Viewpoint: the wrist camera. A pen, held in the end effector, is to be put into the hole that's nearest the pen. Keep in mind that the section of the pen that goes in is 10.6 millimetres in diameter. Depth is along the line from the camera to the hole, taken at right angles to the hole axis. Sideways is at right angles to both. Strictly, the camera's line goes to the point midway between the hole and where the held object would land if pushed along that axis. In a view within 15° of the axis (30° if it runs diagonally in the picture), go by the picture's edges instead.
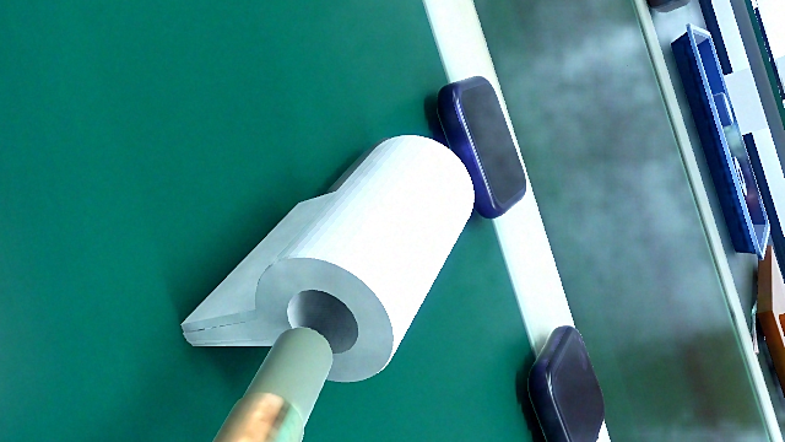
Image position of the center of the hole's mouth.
(322, 322)
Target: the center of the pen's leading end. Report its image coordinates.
(305, 349)
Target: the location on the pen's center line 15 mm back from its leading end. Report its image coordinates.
(274, 409)
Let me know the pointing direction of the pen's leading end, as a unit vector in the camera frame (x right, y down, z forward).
[0.19, -0.42, 0.89]
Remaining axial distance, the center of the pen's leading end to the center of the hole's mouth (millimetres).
4 mm
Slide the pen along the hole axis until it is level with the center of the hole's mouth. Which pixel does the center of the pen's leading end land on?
(315, 335)
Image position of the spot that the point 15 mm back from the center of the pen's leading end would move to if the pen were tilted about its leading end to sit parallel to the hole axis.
(260, 413)
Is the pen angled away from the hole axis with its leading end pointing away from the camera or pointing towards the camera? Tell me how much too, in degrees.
away, 9°
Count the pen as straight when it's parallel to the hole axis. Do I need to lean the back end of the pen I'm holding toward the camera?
No.
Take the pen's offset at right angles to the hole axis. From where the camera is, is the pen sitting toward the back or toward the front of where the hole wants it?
back
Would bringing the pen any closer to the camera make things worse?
No
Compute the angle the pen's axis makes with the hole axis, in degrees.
10°
